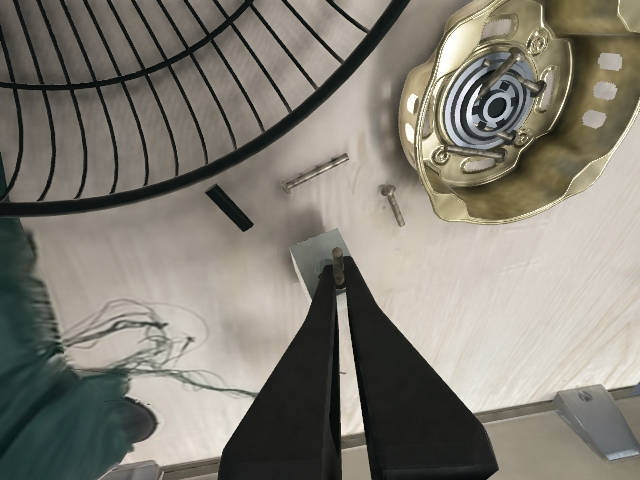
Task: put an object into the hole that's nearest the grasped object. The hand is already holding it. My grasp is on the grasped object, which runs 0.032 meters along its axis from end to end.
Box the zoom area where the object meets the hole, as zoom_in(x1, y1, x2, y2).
zoom_in(290, 250, 390, 350)
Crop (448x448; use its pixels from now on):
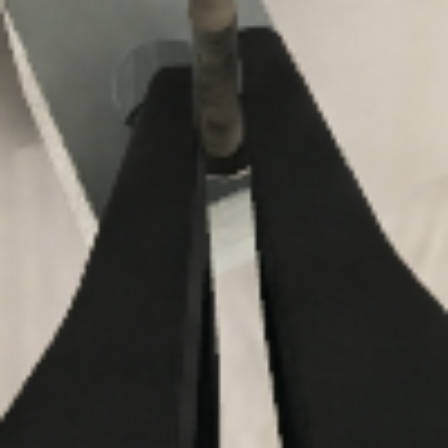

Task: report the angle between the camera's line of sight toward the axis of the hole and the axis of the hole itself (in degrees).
19

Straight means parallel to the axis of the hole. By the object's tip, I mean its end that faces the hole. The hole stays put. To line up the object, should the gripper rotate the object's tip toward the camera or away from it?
Rotate the tip 2° away from the camera.

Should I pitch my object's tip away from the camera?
Yes.

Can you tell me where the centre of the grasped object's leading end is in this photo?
(221, 146)

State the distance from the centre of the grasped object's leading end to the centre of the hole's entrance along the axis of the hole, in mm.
4.1

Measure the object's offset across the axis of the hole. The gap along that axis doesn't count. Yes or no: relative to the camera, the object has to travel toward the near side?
No

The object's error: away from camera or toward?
Toward the camera.

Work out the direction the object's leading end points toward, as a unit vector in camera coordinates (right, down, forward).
[0.07, 0.43, 0.90]

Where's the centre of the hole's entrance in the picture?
(166, 89)

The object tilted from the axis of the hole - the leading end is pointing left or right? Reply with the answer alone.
Right

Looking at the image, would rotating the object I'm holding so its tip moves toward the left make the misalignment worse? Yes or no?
No

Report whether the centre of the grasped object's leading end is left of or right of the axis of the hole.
Right

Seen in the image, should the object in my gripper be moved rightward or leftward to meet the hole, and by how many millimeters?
Leftward, 5.6 mm

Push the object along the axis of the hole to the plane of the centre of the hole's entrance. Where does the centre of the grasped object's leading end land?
(220, 158)

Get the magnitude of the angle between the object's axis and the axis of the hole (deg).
4
